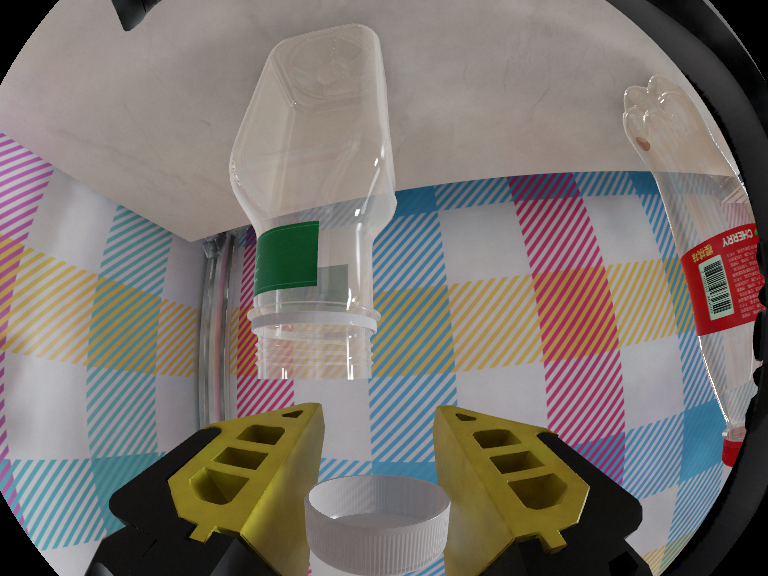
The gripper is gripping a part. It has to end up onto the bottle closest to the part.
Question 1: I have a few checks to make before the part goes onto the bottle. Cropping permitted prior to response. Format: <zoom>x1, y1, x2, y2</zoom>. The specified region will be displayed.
<zoom>220, 146, 650, 576</zoom>
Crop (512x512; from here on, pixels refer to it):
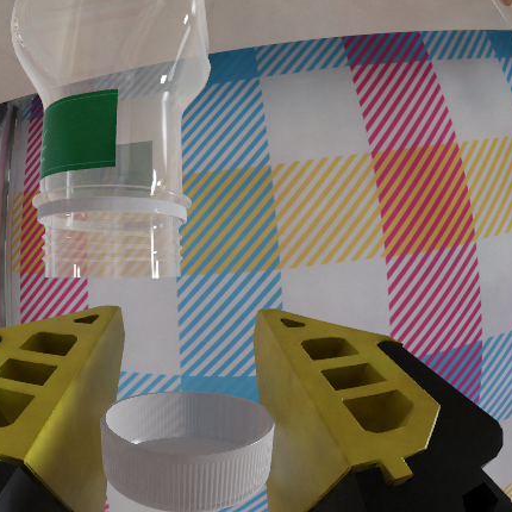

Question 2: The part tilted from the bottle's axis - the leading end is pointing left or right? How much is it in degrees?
right, 4°

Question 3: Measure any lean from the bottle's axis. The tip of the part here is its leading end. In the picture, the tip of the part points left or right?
right

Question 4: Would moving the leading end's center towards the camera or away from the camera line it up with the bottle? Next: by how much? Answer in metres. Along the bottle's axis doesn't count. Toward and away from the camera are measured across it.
Can't tell exactly from this view: somewhere between 0.006 m away and 0.021 m away. A closer look or another angle would help.
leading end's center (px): (187, 416)
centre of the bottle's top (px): (112, 277)
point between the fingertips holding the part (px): (189, 322)
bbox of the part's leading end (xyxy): [100, 390, 274, 455]
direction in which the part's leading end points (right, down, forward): [0.02, -0.96, 0.29]
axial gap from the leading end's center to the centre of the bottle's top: 0.034 m
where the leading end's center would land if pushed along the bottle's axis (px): (179, 277)
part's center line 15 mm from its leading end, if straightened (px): (190, 467)
